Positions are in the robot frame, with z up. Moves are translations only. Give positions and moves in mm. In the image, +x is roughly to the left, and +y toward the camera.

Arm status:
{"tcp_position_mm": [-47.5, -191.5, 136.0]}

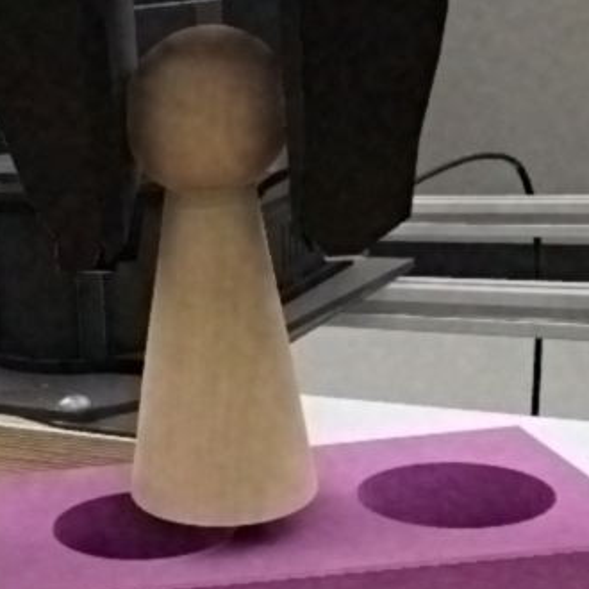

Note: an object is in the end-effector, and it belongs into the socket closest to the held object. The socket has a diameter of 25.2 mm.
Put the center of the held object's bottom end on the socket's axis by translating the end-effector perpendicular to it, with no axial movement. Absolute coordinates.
[-37.0, -193.7, 136.0]
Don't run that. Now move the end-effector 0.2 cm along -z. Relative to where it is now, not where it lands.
[0.0, 0.0, -2.0]
